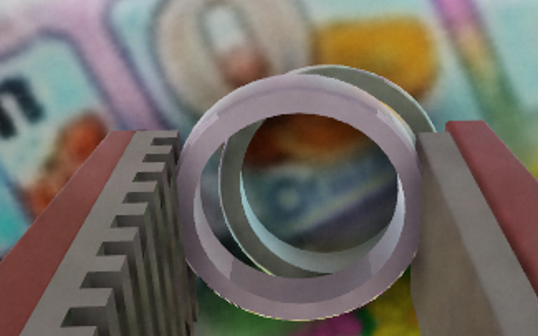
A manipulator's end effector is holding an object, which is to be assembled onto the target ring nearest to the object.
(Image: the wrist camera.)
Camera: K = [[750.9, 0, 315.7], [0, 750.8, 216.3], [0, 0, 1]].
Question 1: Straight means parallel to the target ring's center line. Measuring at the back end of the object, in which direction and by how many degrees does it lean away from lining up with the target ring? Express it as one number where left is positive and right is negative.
+3.2°
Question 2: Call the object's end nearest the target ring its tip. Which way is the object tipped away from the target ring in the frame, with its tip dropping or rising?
rising
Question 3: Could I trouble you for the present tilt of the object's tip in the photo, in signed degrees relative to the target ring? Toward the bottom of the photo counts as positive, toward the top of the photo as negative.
-12.9°
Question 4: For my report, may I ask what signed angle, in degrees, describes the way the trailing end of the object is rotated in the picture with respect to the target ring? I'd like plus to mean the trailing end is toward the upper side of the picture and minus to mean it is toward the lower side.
-12.9°
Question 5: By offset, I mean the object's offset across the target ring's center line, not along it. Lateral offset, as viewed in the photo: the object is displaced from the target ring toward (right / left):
Left
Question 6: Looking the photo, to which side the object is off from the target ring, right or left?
Left
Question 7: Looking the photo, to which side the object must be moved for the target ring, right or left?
Right
